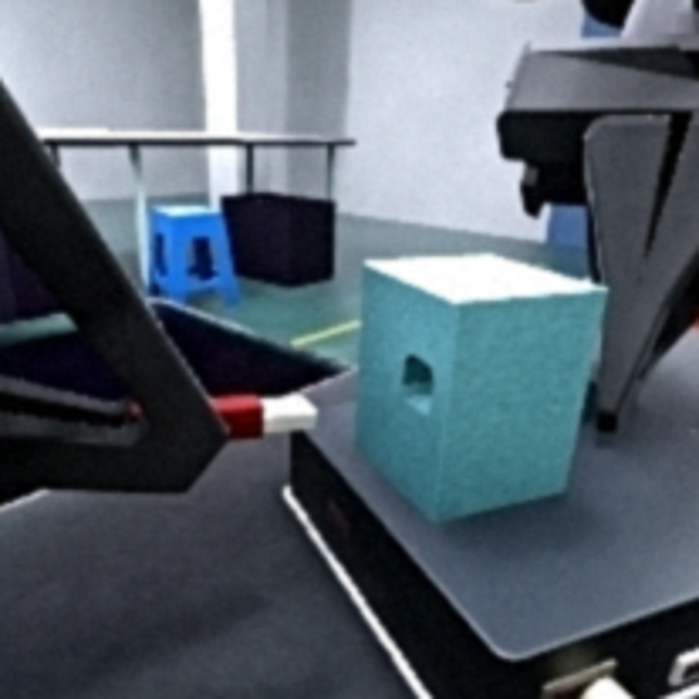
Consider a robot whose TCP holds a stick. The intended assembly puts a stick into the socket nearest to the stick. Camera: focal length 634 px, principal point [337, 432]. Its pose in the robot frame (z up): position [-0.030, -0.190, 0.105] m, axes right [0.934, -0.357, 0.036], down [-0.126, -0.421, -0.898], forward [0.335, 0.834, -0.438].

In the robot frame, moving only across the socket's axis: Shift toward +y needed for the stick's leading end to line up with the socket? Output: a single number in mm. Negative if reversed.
-2
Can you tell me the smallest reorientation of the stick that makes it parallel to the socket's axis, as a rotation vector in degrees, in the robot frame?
[0, -4, -1]
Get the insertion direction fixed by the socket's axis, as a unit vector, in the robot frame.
[1.00, 0.06, 0.00]
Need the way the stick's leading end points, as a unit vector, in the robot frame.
[0.99, 0.08, -0.08]
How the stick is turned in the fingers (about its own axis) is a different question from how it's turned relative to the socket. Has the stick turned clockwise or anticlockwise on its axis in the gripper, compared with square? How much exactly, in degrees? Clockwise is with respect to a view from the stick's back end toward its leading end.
Unclear from this view: probably between 5.0° clockwise and 34.0° anticlockwise. I'd look again from closer, or from another side.
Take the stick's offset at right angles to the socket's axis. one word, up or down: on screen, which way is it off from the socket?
down
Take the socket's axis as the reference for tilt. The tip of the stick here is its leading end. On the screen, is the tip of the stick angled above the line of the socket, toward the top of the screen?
No
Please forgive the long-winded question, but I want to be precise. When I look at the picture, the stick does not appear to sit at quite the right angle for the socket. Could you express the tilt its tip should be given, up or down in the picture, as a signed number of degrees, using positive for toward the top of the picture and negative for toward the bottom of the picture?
+3.5°
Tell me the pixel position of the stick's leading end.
[308, 412]
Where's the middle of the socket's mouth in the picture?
[417, 384]
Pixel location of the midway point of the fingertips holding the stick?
[201, 452]
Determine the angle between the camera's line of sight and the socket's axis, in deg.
59.8°
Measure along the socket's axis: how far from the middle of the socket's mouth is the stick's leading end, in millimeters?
23 mm
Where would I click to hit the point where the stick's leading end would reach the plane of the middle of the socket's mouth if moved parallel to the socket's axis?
[412, 397]
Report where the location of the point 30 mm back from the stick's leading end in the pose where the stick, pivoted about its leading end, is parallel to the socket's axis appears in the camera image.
[152, 435]
